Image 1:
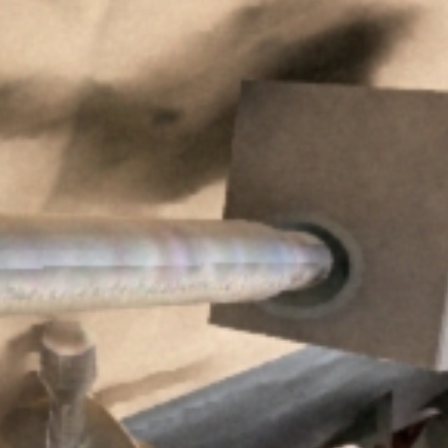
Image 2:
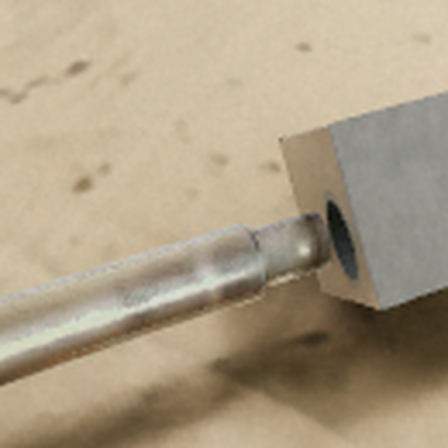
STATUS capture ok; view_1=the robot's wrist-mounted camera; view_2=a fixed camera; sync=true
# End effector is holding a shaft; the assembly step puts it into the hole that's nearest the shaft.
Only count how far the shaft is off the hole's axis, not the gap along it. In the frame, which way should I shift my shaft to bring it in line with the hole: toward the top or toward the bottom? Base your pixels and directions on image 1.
bottom
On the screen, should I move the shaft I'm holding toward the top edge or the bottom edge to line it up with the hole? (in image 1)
bottom
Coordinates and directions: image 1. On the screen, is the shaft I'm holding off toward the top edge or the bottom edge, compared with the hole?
top
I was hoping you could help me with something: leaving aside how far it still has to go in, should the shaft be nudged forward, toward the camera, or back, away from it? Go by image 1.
back
